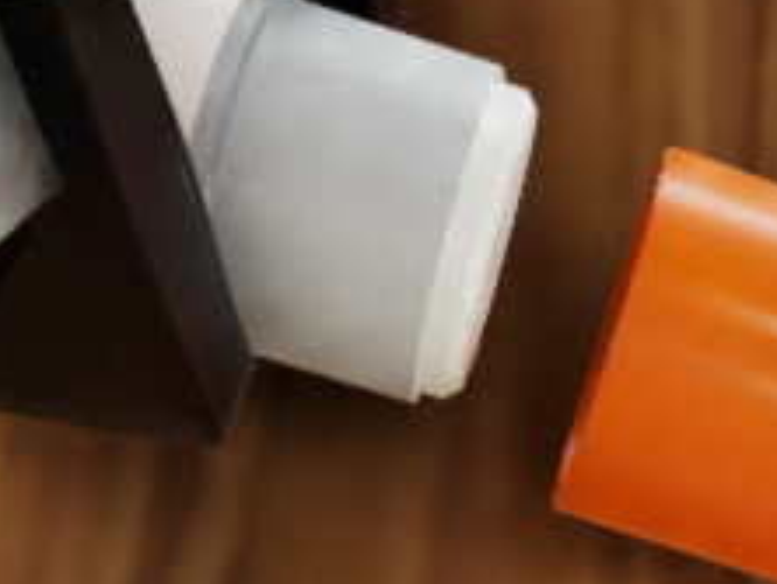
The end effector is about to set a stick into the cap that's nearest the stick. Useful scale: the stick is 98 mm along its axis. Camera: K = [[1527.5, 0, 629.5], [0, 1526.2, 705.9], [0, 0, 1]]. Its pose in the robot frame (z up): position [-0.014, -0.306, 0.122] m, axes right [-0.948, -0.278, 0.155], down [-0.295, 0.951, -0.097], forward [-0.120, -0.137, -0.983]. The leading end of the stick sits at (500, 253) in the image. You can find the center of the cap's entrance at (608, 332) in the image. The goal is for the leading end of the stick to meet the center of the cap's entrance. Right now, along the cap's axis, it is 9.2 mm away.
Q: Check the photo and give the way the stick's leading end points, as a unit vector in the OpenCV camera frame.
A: [0.96, 0.27, 0.11]
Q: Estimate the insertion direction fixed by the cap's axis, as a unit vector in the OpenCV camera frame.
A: [0.95, 0.29, 0.12]
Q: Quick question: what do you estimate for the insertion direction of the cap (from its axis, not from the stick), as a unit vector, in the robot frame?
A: [-1.00, 0.00, 0.00]
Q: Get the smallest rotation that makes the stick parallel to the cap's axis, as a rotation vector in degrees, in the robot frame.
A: [0, -1, -1]
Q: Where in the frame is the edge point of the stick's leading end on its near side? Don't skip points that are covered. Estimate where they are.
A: (492, 248)
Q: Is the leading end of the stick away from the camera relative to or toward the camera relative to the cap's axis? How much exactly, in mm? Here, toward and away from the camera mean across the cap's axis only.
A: Unclear from this view: somewhere between 7.0 mm toward and 21.0 mm away. I'd look again from closer, or from another side.
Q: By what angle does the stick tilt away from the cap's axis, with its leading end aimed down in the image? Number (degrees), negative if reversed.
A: -1
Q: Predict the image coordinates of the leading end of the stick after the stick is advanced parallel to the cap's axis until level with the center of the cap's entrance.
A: (619, 294)
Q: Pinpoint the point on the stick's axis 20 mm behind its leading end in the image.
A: (231, 168)
